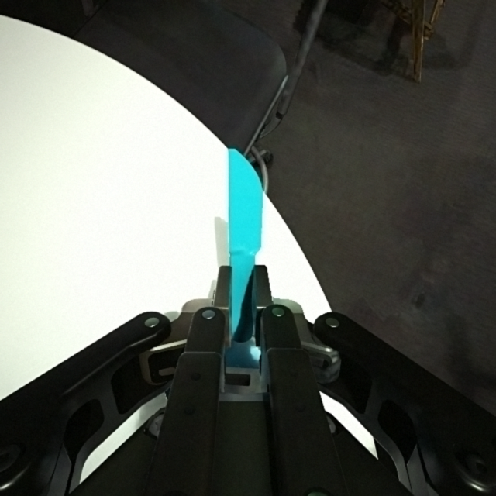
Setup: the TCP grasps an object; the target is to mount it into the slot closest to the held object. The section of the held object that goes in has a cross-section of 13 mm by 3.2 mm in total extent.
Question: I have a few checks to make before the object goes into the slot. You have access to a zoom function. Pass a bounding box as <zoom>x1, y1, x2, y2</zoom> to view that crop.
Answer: <zoom>170, 260, 340, 430</zoom>
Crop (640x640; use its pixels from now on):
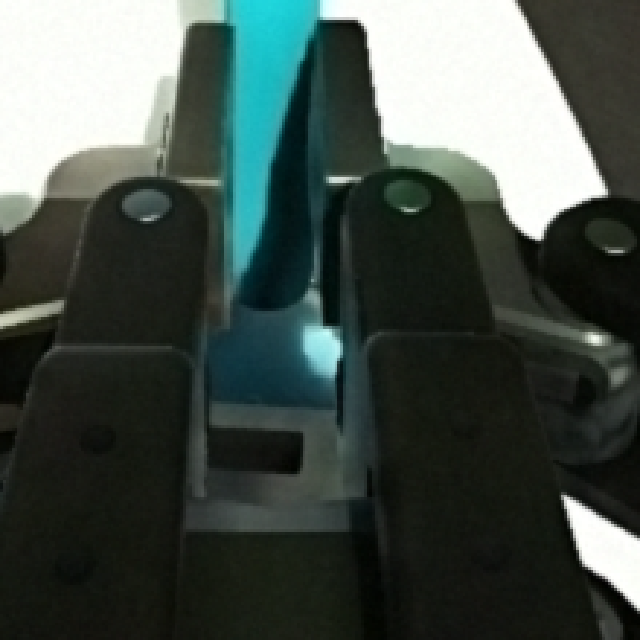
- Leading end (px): (270, 306)
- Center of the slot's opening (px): (244, 449)
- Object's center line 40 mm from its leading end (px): (271, 73)
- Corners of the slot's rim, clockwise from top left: (191, 424), (304, 431), (300, 475), (181, 467)
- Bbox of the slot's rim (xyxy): [181, 424, 304, 475]
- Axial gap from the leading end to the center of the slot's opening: 27.1 mm
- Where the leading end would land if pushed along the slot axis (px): (269, 445)
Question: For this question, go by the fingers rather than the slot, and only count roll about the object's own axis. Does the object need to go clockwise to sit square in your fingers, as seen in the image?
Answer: Yes
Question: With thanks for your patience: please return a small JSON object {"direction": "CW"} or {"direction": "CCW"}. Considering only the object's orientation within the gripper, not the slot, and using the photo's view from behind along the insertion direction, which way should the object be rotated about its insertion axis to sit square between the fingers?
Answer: {"direction": "CW"}
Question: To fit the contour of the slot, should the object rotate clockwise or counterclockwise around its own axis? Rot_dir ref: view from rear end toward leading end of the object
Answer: Clockwise
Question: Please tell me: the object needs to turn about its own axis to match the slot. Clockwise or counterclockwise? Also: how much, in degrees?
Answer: Clockwise, 11°
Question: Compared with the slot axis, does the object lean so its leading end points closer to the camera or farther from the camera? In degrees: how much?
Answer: Farther, 2°
